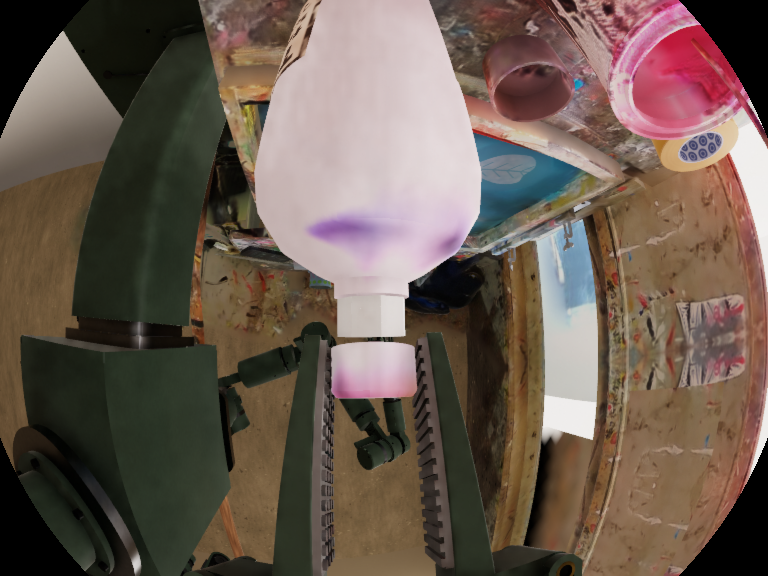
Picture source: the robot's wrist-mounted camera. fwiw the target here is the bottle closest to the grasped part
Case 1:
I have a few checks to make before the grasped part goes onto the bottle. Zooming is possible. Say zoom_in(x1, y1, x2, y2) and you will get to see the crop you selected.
zoom_in(290, 300, 430, 440)
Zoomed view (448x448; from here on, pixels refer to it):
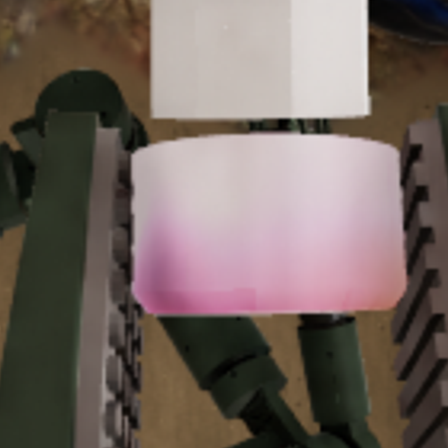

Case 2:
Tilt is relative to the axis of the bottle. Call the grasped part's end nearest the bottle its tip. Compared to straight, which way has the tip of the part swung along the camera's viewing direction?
Away from the camera

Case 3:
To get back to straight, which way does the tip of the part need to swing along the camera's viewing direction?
Toward the camera

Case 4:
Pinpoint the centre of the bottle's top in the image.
(263, 117)

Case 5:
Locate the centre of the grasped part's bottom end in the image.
(266, 159)

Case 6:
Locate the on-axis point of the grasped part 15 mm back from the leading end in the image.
(269, 304)

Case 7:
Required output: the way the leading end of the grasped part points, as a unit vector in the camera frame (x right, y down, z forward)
[-0.03, -0.92, 0.39]

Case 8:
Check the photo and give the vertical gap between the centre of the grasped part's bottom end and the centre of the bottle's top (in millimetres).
4.5 mm

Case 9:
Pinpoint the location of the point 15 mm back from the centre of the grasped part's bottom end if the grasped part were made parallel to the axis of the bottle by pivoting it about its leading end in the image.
(268, 301)

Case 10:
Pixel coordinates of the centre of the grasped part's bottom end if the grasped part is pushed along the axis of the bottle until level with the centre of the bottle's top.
(265, 116)
